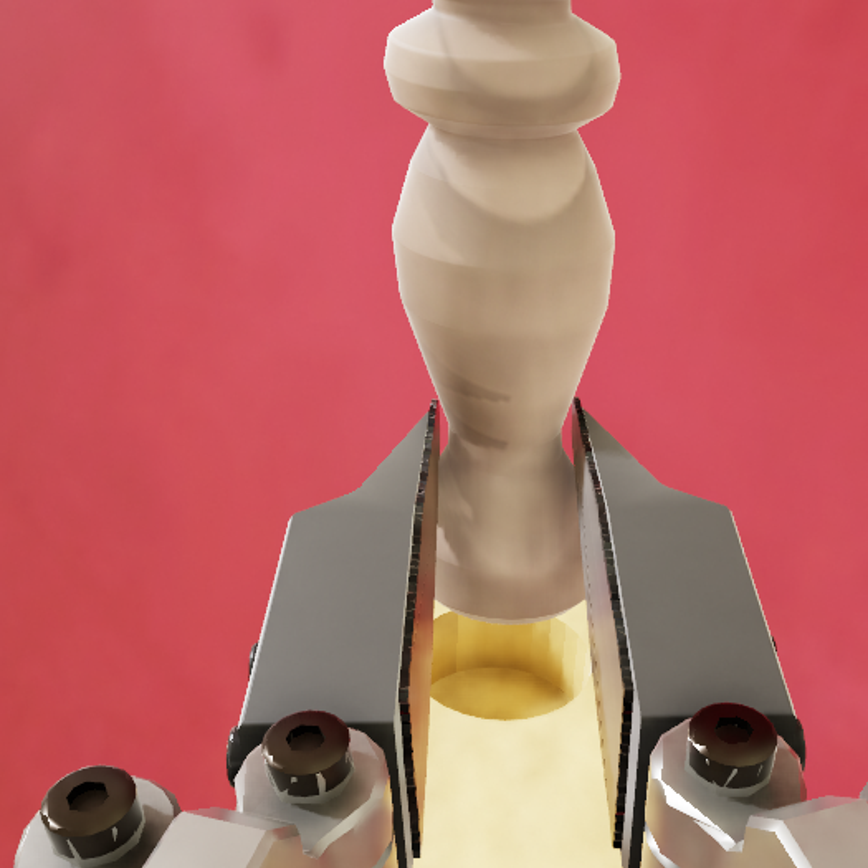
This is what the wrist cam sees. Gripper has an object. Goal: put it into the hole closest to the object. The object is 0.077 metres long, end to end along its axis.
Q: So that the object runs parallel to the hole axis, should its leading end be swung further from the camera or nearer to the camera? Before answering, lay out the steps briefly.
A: Leading end at (505, 577)
50 mm back along its center line: (525, 175)
If it were straight, that would be at (526, 181)
The difference has a component of 6.4 px further from the camera
At about 3.53 px/mm, that's 6.4 / 3.53 = 1.8 mm
Its rear end leans asin(1.8 / 50) = 2° that way, so its leading end points nearer to the camera
Final answer: further

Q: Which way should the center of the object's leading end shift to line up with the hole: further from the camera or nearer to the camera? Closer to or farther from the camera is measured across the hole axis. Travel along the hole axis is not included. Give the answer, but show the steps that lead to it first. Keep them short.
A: Leading end at (505, 577), hole at (500, 658)
Gap along the axis ≈ 22.4 mm
Pushed straight in, it lands at (498, 705)
Its miss has a component of 46.8 px nearer to the camera
Scale that way ≈ 5.08 px/mm
Offset = 46.8 / 5.08 = 9.2 mm
Final answer: further
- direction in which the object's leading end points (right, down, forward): [-0.03, 0.82, 0.57]
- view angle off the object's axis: 53 degrees
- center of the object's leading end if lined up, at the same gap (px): (506, 533)
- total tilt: 2 degrees
